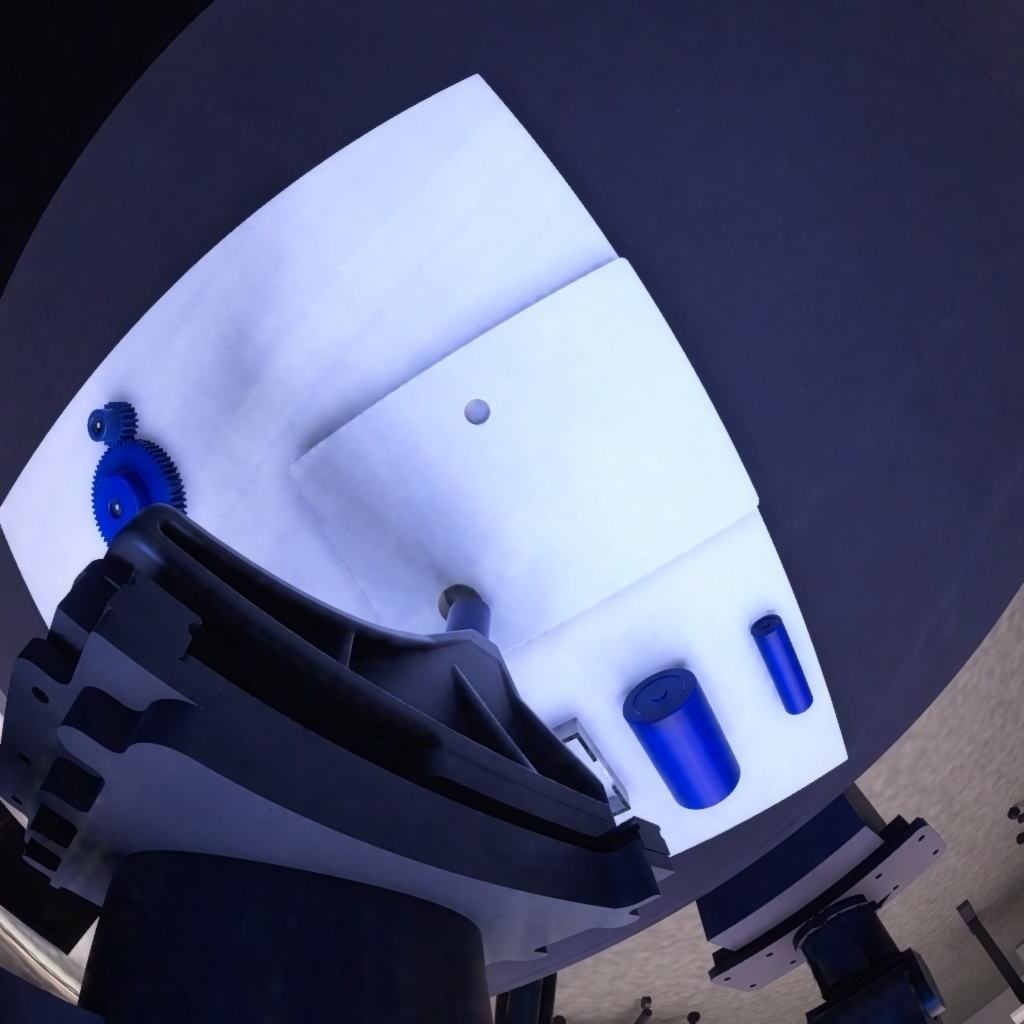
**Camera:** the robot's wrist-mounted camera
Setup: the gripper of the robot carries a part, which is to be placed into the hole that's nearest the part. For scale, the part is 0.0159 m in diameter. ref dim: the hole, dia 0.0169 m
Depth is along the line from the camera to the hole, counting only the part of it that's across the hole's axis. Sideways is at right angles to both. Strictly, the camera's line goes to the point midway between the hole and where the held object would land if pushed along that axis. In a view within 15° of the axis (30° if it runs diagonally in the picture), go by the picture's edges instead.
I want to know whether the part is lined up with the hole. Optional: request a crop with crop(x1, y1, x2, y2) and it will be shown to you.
crop(420, 530, 550, 660)
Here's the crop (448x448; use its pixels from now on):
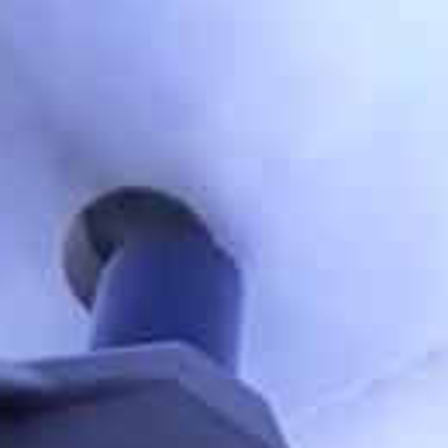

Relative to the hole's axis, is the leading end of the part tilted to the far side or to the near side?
Near side

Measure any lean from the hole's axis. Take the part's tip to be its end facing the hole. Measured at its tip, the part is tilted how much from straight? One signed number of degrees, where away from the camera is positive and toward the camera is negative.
-6°

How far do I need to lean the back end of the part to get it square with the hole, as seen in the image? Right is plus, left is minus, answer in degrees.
-5°

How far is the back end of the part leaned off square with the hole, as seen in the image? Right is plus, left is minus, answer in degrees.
5°

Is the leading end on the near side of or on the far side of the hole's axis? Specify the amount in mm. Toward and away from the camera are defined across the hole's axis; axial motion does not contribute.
Far side, 0.5 mm

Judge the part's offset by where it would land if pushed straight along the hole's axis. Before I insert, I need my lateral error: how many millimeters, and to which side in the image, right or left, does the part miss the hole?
4.7 mm, right

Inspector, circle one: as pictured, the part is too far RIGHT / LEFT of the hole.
Right

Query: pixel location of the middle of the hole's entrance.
[138, 261]

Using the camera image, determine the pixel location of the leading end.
[172, 293]

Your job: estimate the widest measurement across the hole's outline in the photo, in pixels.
155 px

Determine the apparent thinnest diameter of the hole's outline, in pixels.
141 px

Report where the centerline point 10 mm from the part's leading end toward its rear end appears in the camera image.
[165, 339]

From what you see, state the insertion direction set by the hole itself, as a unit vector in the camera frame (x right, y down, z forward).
[0.05, -0.18, 0.98]

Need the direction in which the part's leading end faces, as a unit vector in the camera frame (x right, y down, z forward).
[0.00, -0.30, 0.95]

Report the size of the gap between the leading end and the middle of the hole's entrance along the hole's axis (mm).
3.8 mm

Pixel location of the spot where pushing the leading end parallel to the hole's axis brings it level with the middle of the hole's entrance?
[177, 280]

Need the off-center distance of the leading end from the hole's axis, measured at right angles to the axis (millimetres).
4.8 mm
